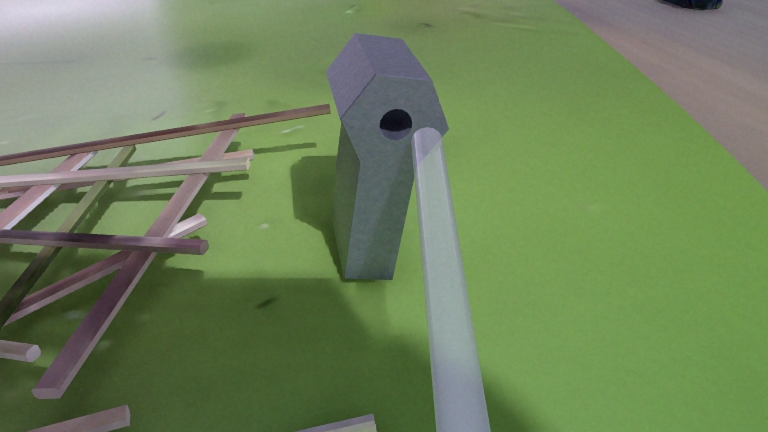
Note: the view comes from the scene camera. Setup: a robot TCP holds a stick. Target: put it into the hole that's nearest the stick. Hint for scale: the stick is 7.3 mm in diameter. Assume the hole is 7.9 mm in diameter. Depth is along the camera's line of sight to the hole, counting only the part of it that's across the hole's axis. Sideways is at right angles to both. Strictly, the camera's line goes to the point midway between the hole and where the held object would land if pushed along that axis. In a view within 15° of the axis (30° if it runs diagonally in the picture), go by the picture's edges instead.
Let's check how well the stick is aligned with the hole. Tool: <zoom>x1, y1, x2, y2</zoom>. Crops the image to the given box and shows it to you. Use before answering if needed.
<zoom>350, 80, 480, 210</zoom>
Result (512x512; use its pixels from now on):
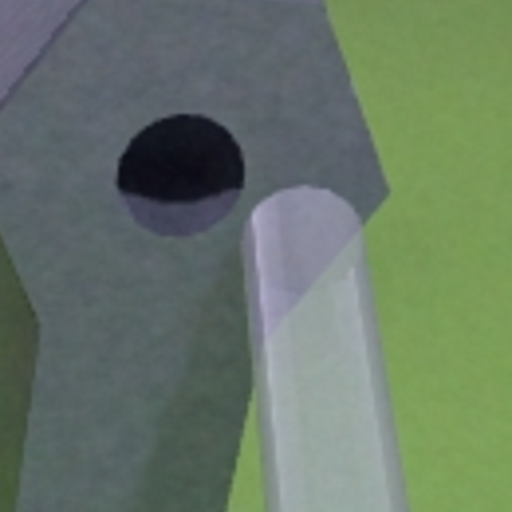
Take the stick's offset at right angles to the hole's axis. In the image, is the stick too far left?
No
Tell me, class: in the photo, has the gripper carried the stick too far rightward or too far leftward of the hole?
It has carried it too far rightward.
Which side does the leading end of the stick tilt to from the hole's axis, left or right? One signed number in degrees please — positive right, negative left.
11
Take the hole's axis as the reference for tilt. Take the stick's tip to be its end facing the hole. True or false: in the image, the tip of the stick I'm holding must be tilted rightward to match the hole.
False
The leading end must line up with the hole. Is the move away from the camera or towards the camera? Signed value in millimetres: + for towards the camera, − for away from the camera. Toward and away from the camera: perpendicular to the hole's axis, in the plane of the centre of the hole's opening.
5.7
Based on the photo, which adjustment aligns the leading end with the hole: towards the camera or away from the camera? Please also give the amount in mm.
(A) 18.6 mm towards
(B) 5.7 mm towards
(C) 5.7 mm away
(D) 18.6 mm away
B
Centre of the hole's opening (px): (181, 176)
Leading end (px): (302, 240)
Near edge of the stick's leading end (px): (277, 191)
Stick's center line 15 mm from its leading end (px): (319, 372)
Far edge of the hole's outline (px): (209, 229)
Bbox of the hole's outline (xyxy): [117, 114, 244, 236]
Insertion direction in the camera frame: [-0.17, -0.49, 0.86]
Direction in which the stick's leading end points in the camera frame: [-0.01, -0.58, 0.81]
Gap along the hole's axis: 4.1 mm
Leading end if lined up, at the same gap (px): (193, 202)
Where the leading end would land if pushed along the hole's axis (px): (288, 214)
